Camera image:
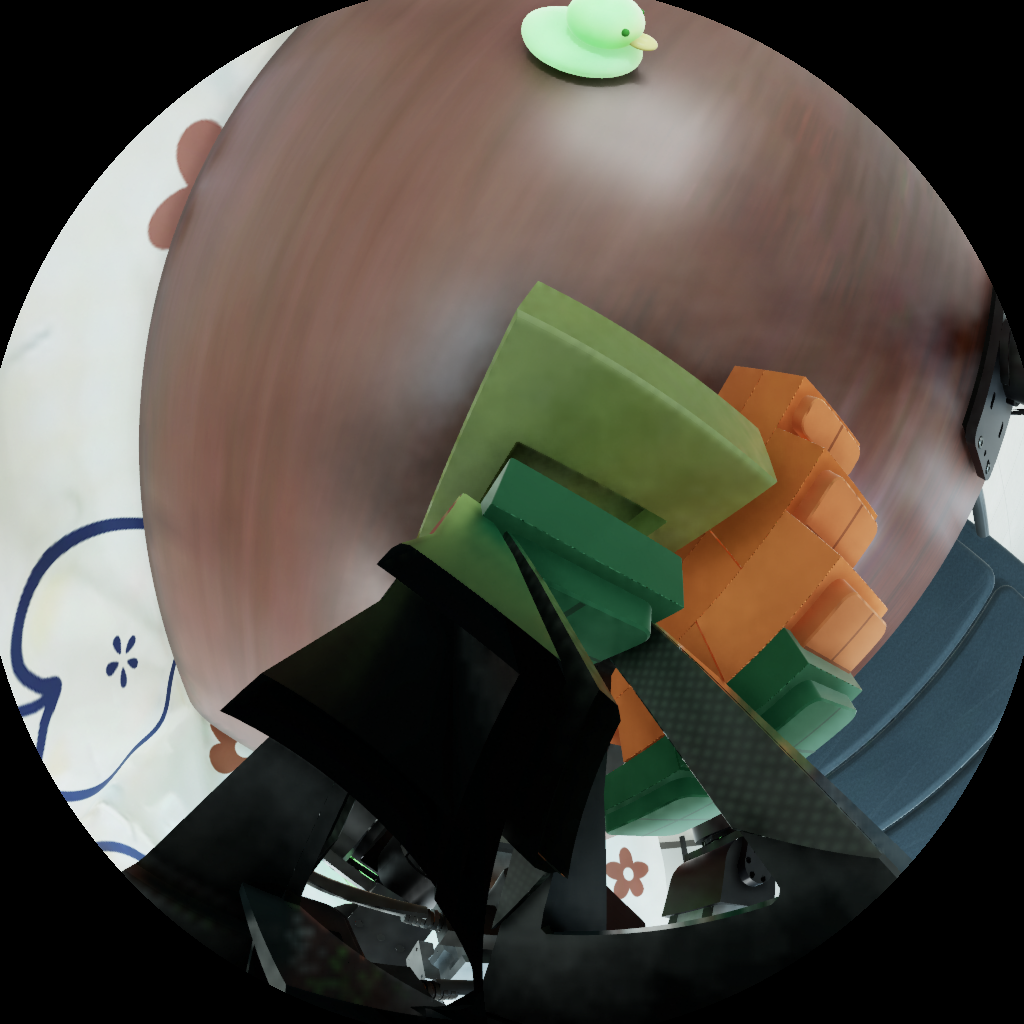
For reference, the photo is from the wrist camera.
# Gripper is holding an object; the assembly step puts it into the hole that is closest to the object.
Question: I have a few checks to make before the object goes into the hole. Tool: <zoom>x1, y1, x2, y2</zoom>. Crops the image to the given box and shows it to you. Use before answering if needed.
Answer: <zoom>340, 200, 790, 650</zoom>
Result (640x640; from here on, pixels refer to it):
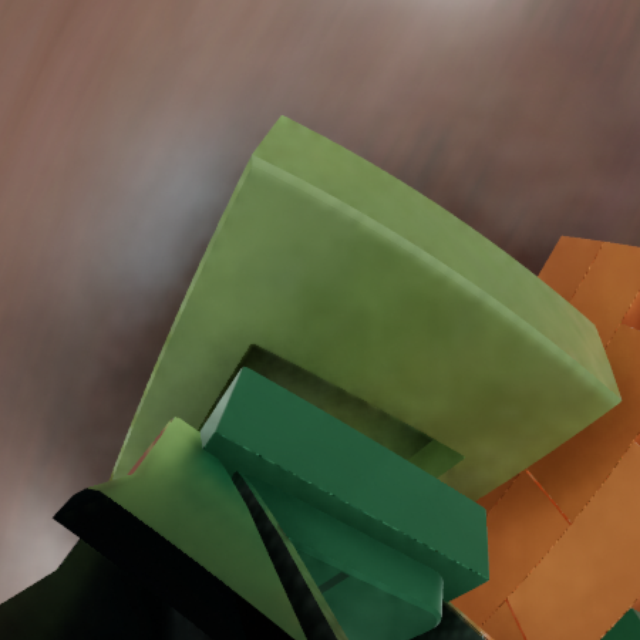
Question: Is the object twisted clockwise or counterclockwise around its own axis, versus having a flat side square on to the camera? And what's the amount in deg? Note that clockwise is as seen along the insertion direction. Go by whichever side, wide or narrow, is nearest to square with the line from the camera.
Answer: Clockwise, 23.2°
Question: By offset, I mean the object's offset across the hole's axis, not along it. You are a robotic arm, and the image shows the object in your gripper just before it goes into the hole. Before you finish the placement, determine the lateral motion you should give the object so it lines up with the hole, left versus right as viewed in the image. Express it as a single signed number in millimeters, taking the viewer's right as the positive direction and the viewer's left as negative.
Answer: -1 mm
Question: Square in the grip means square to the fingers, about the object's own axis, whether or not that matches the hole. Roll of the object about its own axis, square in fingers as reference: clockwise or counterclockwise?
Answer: Counterclockwise
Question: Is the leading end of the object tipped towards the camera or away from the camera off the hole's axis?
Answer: Away
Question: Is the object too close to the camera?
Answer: Yes.
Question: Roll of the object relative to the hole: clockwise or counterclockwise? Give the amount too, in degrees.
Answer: Clockwise, 1.4°
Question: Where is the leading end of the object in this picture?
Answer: (300, 514)
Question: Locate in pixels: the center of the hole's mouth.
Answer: (306, 464)
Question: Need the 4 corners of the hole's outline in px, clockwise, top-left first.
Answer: (251, 342), (466, 457), (340, 543), (173, 469)
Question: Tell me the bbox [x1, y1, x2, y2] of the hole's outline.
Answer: [173, 342, 466, 543]
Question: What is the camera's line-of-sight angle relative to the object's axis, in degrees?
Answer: 52.8°
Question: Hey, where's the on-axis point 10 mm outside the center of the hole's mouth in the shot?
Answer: (294, 519)
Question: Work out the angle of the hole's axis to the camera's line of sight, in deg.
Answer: 53.4°
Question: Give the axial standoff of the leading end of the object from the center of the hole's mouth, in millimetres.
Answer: 16 mm
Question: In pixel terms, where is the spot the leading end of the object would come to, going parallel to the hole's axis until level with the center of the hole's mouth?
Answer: (320, 419)
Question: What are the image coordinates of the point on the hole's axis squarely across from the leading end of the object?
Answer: (286, 553)
